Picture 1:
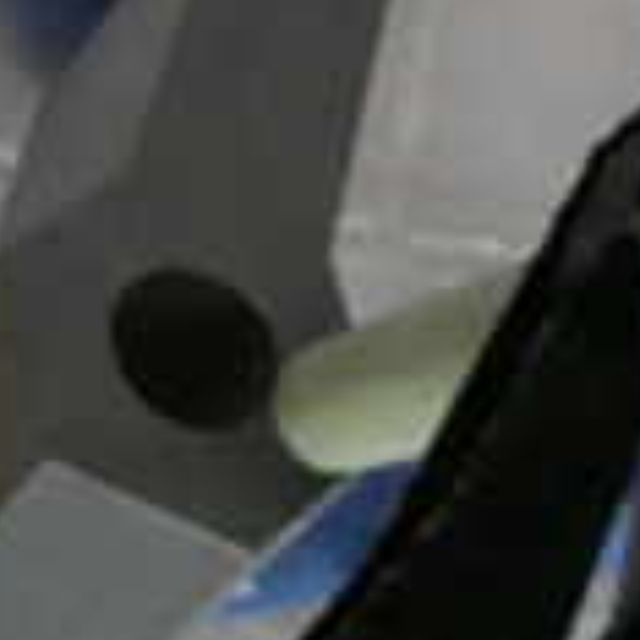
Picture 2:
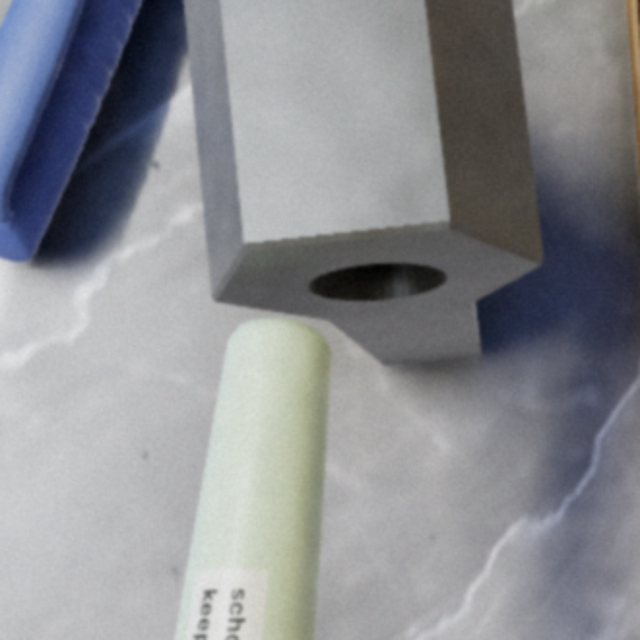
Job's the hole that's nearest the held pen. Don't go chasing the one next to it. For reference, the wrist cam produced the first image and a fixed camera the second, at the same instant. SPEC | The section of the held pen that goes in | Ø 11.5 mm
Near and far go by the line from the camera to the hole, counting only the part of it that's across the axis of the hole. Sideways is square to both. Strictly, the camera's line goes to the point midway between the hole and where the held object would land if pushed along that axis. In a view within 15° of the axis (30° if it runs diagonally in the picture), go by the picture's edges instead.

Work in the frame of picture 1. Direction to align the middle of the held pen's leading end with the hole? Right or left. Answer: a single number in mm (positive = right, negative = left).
-10.2

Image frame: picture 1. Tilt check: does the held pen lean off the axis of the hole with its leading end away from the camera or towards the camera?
away

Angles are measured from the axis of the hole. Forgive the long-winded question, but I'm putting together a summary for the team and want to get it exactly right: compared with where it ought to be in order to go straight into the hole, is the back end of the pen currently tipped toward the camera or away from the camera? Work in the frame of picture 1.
Toward
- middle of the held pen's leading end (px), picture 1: (322, 410)
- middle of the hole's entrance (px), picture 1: (195, 349)
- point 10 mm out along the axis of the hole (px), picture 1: (252, 285)
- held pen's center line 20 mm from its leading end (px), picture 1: (455, 368)
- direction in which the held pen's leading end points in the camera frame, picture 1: [-0.45, 0.26, 0.85]
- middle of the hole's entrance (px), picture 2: (379, 283)
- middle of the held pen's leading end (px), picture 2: (282, 333)
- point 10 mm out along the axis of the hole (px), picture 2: (389, 377)
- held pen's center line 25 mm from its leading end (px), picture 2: (253, 589)
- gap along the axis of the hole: 5.0 mm
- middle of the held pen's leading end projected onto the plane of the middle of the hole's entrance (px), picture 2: (277, 284)
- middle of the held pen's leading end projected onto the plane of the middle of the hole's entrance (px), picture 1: (292, 441)

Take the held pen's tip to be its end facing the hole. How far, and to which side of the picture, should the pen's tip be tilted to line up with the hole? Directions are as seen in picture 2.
9° to the left

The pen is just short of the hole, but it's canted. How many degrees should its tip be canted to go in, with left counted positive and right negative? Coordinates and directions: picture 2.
+9°
